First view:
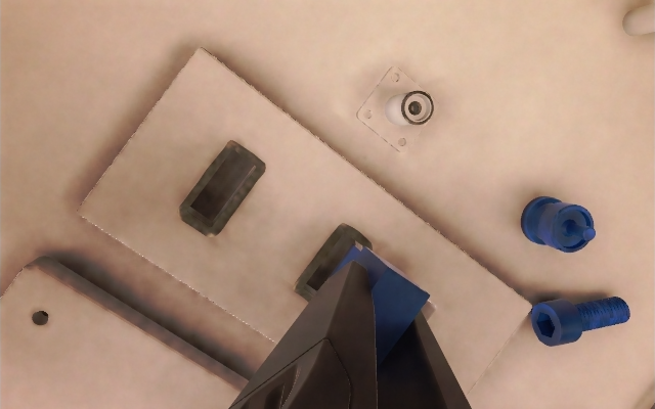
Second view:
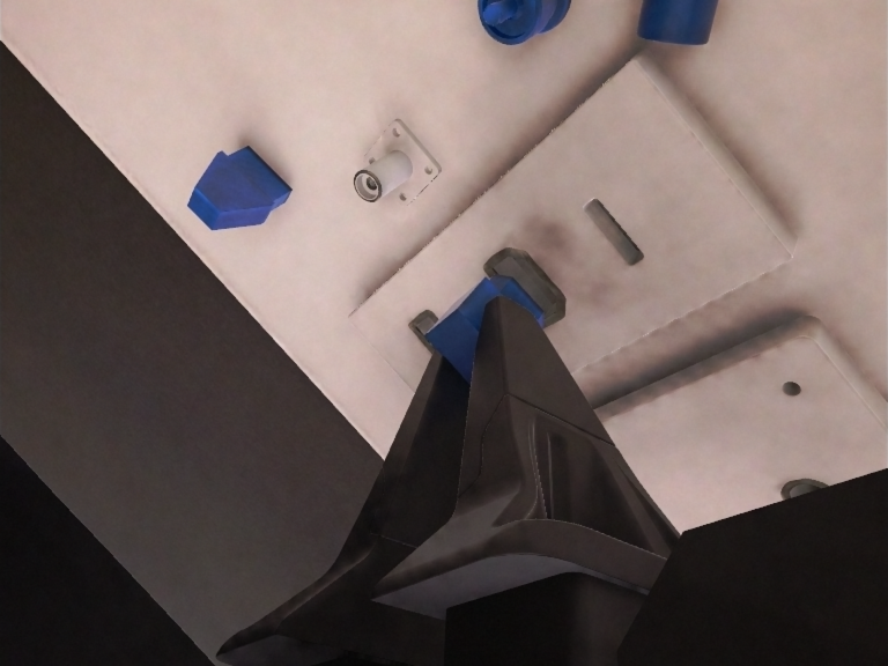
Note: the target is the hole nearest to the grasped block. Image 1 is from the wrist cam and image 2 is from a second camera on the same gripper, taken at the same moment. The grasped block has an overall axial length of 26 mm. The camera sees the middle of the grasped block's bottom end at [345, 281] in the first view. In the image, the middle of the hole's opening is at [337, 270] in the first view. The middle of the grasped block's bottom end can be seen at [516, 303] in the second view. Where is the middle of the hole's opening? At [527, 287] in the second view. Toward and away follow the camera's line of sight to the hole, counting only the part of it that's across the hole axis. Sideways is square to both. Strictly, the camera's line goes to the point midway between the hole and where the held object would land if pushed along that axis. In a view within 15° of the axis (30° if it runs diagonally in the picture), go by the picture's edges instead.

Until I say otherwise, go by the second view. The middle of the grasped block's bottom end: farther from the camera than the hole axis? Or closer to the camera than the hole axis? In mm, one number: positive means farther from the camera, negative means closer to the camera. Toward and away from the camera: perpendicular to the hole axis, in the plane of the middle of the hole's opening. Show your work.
The second view: leading end at [516, 303], hole at [527, 287]
The first view: leading end at [345, 281], hole at [337, 270]
Let g be the gap along the axis, d the offset away from the second view's camera, and s the offset to the right in the second view
s ≈ 0.4 mm
In the second view it looks 4.7 mm out along the axis: 0.62 g + 0.78 d = 4.7
In the first view it looks 3.4 mm out along the axis: 0.33 g - 0.84 d + 0.44 s = 3.4
Solving: g = 8.3 mm, d = -0.6 mm
So: -0.6
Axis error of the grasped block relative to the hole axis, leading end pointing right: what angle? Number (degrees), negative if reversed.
-1
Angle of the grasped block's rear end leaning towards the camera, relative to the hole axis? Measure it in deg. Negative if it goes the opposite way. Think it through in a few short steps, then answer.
Leading end at [516, 303]
20 mm back along its center line: [483, 345]
If it were straight, that would be at [478, 348]
The difference has a component of 5.5 px closer to the camera
At about 3.23 px/mm, that's 5.5 / 3.23 = 1.7 mm
Its rear end leans asin(1.7 / 20) = 5° that way, so its leading end points farther from the camera
So: 5
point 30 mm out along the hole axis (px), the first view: [366, 307]
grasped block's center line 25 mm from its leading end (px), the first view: [379, 321]
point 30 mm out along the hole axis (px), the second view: [471, 352]
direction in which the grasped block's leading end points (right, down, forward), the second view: [0.44, -0.49, 0.75]
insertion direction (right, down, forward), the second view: [0.49, -0.52, 0.69]
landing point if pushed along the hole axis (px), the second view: [530, 287]
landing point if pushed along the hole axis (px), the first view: [339, 272]
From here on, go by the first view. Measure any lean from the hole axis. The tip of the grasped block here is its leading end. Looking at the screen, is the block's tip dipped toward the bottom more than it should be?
No
